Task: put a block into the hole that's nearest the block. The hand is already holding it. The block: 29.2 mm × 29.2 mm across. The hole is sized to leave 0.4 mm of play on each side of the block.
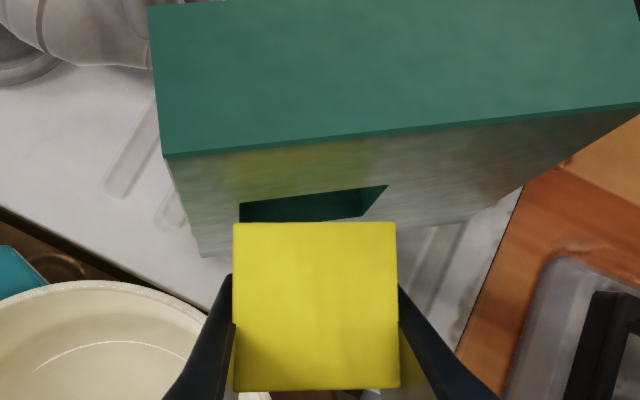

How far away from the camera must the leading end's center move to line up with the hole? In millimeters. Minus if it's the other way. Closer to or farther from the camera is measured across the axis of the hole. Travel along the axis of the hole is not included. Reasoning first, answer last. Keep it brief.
Leading end at (310, 229), hole at (307, 210)
Gap along the axis ≈ 6.1 mm
Pushed straight in, it lands at (305, 200)
Its miss has a component of 10.3 px nearer to the camera
Scale that way ≈ 1.01 px/mm
Offset = 10.3 / 1.01 = 10.2 mm
So: 10.2
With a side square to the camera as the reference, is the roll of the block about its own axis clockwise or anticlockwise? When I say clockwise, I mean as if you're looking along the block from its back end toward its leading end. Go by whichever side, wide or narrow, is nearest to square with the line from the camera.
clockwise
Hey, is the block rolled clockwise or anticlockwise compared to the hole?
anticlockwise
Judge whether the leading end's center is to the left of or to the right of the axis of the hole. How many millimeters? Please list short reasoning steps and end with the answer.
Leading end at (310, 229), hole at (307, 210)
Gap along the axis ≈ 6.1 mm
Pushed straight in, it lands at (305, 200)
Its miss has a component of 1.0 px to the left
Scale that way ≈ 4.76 px/mm
Offset = 1.0 / 4.76 = 0.2 mm
So: 0.2 mm left
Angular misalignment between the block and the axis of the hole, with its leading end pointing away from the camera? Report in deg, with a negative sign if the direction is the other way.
-4
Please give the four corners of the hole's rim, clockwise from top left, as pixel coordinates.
(239, 203), (389, 184), (362, 216), (239, 232)
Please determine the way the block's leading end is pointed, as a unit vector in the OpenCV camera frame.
[-0.02, -0.99, 0.15]
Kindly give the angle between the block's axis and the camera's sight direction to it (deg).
84
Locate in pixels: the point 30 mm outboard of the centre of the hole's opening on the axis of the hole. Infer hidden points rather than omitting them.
(329, 350)
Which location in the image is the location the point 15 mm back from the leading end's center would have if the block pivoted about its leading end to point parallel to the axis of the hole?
(321, 304)
